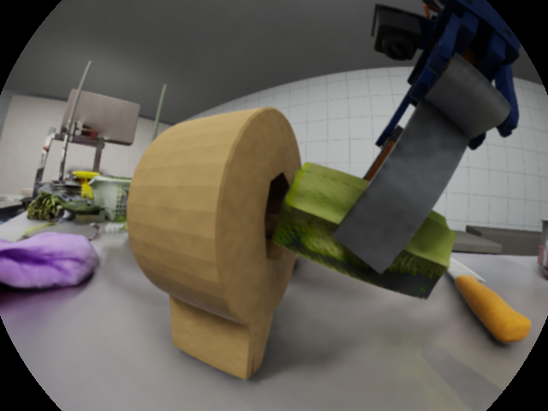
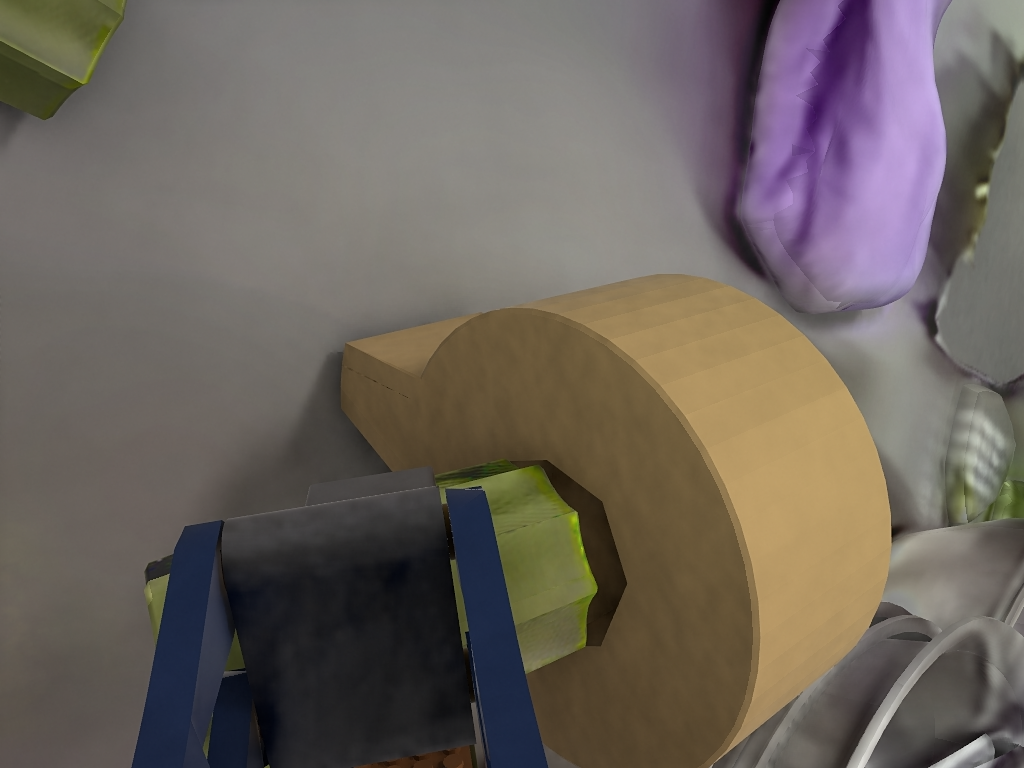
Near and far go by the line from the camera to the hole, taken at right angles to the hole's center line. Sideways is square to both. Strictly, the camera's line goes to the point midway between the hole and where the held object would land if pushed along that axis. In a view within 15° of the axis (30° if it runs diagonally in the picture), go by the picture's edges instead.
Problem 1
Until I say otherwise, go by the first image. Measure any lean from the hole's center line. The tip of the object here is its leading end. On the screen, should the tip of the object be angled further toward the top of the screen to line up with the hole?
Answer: No

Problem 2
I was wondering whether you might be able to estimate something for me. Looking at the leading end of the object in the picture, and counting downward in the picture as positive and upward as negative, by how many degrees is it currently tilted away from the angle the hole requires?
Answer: -16.4°

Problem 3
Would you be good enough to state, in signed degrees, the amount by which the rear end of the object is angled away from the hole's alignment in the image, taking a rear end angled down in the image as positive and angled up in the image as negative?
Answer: +16.4°

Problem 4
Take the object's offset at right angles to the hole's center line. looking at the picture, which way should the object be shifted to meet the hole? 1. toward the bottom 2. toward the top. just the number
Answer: 1

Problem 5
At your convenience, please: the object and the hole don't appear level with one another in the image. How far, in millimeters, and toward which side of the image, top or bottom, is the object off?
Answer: Toward the top, 6.7 mm

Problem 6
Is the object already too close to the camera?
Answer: Yes

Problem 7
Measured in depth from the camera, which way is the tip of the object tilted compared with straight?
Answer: Toward the camera

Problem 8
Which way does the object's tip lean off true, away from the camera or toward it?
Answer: Toward

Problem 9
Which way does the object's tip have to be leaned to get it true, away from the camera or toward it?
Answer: Away
